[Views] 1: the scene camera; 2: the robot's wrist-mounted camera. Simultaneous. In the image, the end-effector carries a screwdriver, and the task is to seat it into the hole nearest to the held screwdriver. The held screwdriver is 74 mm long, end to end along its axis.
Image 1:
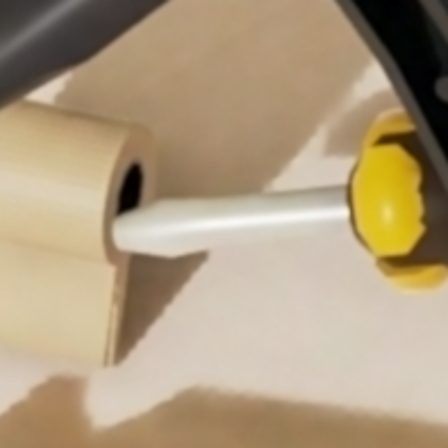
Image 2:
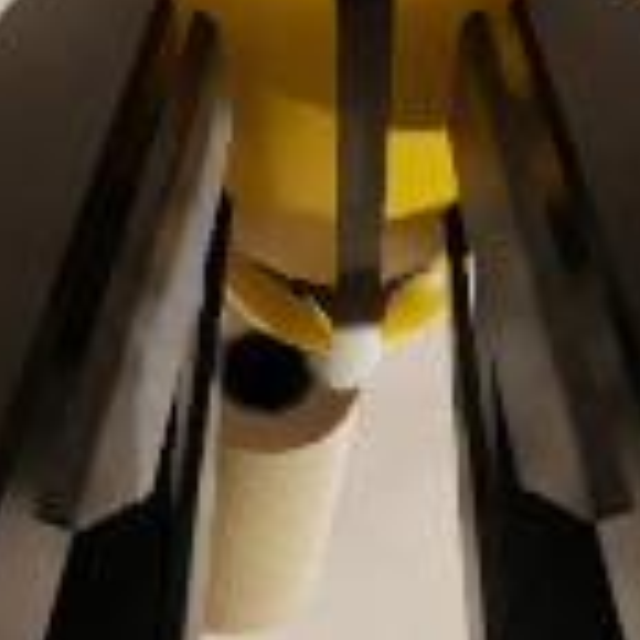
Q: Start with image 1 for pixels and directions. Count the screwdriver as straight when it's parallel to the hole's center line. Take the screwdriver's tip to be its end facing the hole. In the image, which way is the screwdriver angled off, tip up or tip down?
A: Tip down
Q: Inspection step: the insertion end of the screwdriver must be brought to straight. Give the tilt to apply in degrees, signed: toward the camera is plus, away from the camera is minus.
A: 7°
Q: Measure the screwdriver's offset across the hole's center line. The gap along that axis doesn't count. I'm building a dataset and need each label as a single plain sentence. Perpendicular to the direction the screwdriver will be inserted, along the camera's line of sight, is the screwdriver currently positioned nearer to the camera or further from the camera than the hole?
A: It is positioned nearer to the camera.
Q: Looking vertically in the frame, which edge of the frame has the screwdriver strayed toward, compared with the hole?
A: The bottom edge
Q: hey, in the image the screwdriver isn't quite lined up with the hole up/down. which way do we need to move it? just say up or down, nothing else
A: up
